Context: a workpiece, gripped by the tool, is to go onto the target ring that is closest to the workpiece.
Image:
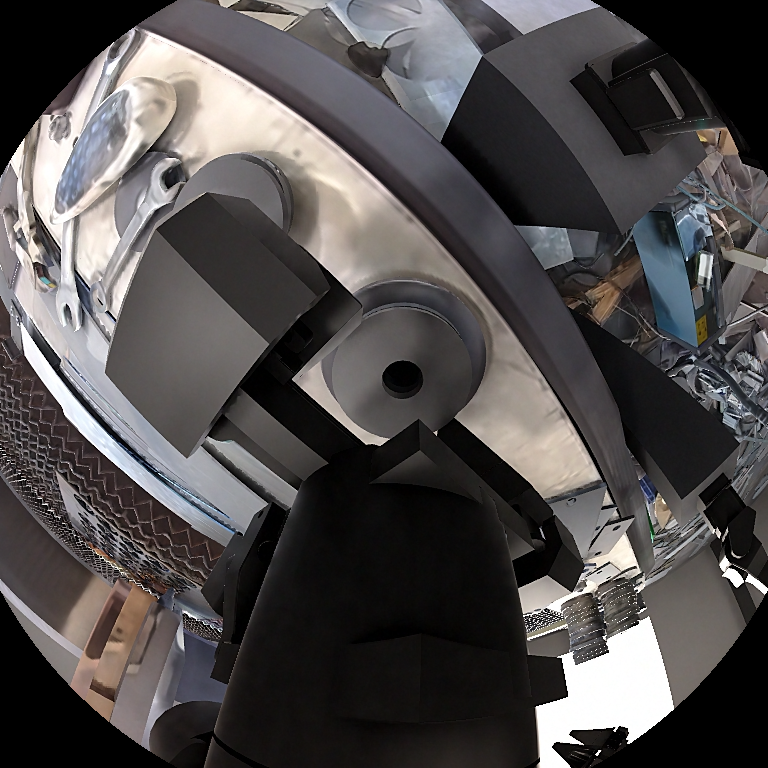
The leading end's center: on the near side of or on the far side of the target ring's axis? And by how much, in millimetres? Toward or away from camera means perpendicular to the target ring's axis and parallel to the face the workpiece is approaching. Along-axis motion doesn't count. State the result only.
0.4 mm to the near side

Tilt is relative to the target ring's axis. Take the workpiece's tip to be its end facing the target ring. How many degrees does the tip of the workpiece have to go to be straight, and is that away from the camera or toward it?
6°, toward the camera

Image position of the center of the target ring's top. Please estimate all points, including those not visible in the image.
(403, 370)

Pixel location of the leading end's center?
(402, 374)

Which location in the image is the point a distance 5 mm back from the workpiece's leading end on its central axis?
(402, 378)

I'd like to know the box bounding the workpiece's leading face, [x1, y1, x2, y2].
[334, 307, 468, 432]

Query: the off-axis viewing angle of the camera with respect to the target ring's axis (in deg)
27

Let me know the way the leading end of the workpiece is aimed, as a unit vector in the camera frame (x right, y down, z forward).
[0.02, -0.40, 0.92]

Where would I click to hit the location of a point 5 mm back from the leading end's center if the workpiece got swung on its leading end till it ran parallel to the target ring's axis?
(402, 379)

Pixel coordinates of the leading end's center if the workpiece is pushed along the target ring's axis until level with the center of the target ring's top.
(402, 369)
